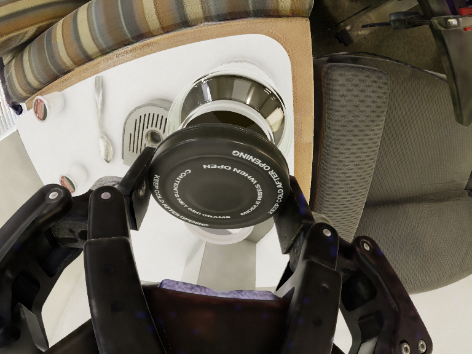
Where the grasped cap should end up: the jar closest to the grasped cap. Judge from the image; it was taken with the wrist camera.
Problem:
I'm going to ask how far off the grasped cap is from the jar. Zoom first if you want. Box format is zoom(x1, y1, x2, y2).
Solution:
zoom(90, 80, 310, 300)
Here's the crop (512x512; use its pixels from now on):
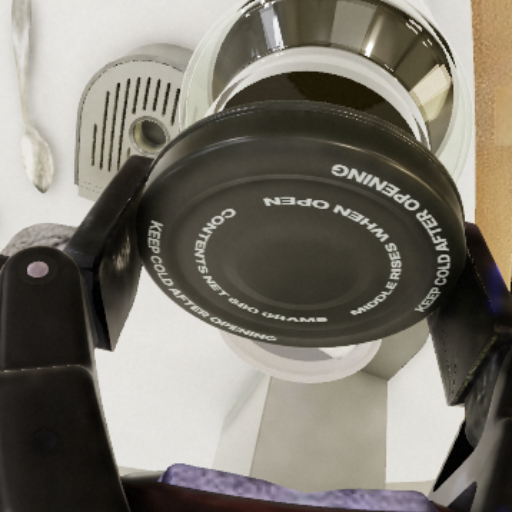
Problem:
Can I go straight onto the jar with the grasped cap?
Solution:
No. Swing the grasped cap's tail end 5 degrees left and 13 degrees toward the camera, pivoting on its leading end. Then push it straight on.
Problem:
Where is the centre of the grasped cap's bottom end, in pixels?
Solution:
x=300, y=234
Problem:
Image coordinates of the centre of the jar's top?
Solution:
x=309, y=181
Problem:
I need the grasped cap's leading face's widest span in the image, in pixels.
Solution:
322 px
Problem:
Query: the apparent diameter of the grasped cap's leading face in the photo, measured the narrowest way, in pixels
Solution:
217 px
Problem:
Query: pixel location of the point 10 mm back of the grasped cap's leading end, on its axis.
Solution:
x=296, y=273
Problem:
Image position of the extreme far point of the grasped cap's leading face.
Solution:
x=278, y=314
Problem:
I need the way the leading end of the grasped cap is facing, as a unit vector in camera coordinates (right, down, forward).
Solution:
[0.03, -0.75, 0.66]
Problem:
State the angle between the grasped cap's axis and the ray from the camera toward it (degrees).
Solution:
50 degrees
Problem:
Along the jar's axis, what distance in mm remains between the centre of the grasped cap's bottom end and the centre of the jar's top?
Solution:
21.5 mm
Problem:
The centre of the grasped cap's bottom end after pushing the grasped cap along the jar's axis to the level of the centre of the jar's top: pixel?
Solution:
x=312, y=183
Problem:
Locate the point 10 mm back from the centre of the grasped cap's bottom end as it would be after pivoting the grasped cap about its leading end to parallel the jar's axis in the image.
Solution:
x=293, y=264
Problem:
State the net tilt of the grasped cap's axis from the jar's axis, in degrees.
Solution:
14 degrees
